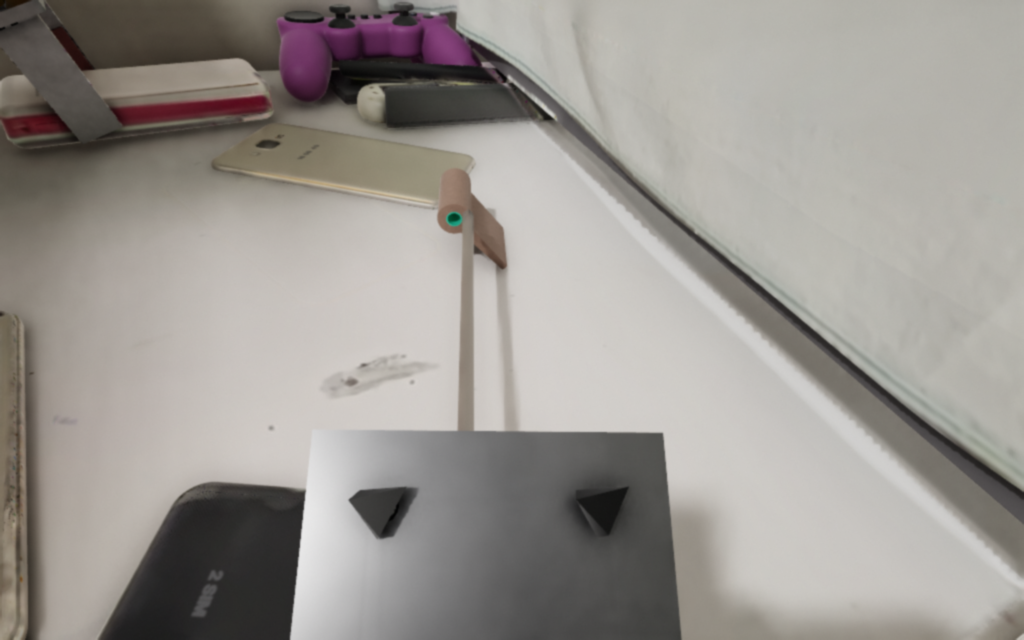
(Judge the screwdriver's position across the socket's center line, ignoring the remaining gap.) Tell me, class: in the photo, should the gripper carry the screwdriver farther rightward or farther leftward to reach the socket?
It should carry it farther leftward.
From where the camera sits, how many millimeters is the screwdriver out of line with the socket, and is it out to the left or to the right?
6.4 mm, to the right
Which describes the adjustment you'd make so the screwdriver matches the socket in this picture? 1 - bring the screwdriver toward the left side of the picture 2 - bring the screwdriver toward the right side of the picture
1
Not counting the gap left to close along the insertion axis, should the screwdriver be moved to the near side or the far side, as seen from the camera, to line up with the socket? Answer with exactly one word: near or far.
far
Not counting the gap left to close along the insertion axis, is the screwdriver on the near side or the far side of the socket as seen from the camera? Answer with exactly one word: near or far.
near
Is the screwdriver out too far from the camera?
No
